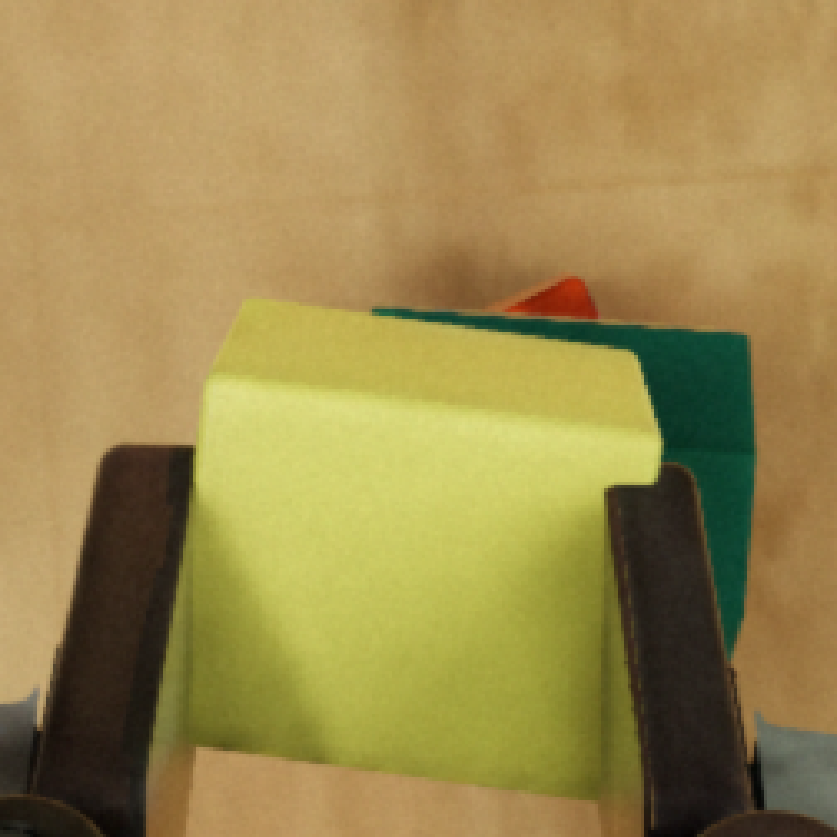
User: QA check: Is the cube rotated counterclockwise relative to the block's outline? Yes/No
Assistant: No
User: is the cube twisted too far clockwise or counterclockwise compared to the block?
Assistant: clockwise
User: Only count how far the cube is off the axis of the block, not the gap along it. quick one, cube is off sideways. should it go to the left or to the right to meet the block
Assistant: to the right
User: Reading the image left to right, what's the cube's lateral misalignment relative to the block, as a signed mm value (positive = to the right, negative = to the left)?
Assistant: -13 mm
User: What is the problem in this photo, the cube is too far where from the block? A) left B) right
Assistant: A
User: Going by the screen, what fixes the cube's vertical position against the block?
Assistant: Bring it lower
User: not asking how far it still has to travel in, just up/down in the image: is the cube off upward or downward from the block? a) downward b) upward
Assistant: b
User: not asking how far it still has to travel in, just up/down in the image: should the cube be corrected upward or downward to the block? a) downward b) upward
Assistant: a
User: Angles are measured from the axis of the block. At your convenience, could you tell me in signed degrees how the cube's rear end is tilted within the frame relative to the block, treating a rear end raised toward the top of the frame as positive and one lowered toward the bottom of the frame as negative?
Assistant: -2°
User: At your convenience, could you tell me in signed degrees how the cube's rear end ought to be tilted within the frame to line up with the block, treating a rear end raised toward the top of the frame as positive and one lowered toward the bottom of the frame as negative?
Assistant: +2°
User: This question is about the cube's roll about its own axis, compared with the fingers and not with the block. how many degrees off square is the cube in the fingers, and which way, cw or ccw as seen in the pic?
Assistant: 7° cw
